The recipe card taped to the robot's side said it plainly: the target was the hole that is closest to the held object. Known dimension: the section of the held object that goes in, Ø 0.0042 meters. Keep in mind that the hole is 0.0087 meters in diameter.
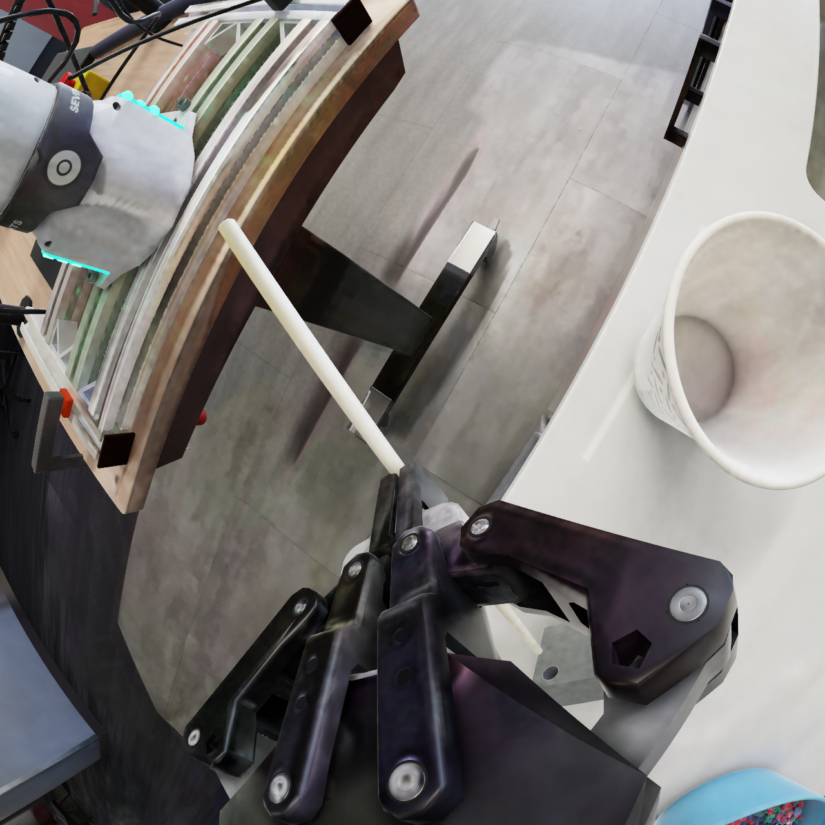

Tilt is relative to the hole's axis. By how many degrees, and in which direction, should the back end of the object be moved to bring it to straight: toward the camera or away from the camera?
8°, away from the camera

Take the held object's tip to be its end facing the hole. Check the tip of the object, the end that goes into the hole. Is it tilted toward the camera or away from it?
Away from it

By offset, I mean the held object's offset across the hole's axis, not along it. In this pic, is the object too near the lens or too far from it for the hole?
Too near

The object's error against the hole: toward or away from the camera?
Toward

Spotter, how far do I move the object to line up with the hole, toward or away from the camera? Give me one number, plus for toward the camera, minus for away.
-7 mm

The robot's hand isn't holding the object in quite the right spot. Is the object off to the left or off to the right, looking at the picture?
It's off to the right.

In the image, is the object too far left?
No

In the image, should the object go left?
Yes
